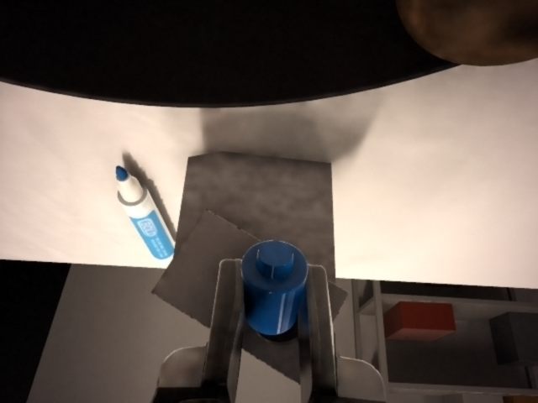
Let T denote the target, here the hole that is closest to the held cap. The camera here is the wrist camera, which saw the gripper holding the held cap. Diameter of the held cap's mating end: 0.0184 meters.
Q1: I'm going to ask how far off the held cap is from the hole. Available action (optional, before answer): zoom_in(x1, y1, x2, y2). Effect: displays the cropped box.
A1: zoom_in(220, 210, 400, 390)
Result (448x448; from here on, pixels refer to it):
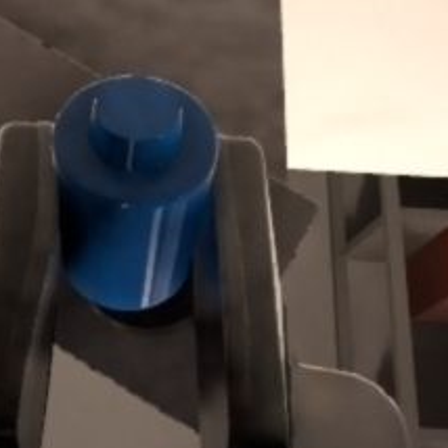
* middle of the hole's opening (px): (153, 250)
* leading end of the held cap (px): (126, 254)
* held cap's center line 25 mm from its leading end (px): (135, 128)
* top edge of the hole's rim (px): (152, 166)
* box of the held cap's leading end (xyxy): [61, 201, 190, 312]
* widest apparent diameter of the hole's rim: 170 px
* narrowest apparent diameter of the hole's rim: 164 px
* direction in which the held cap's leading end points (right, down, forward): [-0.04, 0.75, 0.66]

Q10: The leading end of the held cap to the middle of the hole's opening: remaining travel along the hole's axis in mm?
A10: Unclear when looking along the axis: probably 11 to 27 mm. A look from the side would settle it.
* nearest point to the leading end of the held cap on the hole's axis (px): (158, 249)
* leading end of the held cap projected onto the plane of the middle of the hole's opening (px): (123, 254)

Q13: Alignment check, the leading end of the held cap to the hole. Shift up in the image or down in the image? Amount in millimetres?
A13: up, 0.6 mm

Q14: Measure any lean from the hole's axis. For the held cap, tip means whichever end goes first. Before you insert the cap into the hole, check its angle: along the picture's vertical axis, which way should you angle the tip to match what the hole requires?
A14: Up

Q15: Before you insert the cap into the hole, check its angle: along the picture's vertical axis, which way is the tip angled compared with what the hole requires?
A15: Down
